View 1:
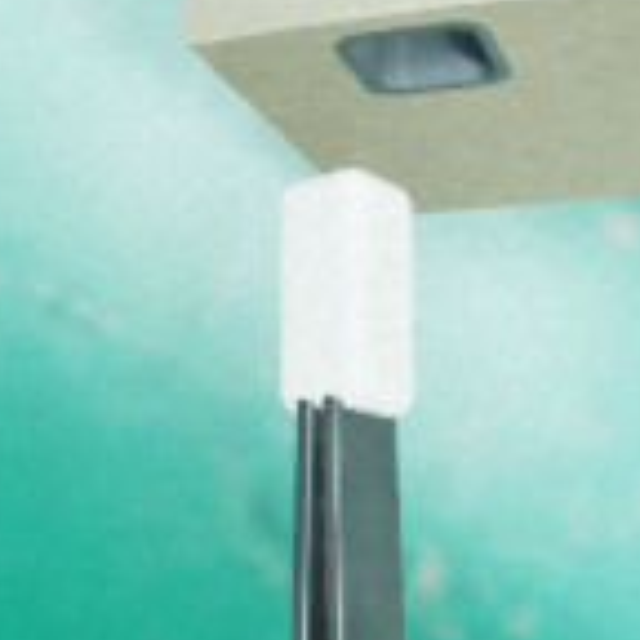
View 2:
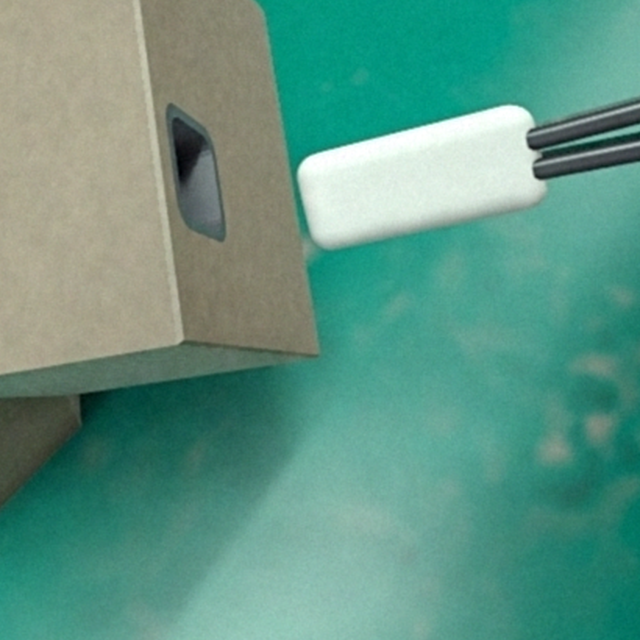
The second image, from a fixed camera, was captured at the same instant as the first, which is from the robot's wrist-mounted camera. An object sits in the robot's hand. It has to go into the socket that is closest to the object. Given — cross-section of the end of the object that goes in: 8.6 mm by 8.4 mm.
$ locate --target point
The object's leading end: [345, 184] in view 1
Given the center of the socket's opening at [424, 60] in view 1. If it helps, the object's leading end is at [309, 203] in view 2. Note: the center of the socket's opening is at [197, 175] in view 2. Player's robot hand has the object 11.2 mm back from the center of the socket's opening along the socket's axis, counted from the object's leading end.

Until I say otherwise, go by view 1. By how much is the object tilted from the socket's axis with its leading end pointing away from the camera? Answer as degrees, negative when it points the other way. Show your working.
If it were straight, the object would be seen about 70° from end-on
It's seen about 71° from end-on
Its tail end leans 71 - 70 = 1° further from the camera, so its leading end points nearer to the camera
=> -1

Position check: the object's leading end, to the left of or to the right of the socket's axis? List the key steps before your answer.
Leading end at [345, 184], socket at [424, 60]
Gap along the axis ≈ 11.2 mm
Pushed straight in, it lands at [345, 58]
Its miss has a component of 79.5 px to the left
Scale that way ≈ 12.21 px/mm
Offset = 79.5 / 12.21 = 6.5 mm
=> left

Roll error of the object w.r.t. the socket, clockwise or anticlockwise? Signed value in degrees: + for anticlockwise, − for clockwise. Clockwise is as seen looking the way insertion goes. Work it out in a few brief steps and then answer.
Across its leading end, its midline runs from [304, 194] to [388, 173]
Matched to the socket, that would run from [296, 189] to [395, 178]
So it's rolled about 18° anticlockwise
=> 18
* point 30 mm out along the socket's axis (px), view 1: [430, 413]
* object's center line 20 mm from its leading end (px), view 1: [347, 428]
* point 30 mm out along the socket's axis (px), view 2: [520, 90]
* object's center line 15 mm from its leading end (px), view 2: [485, 163]
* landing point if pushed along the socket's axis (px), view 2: [197, 229]
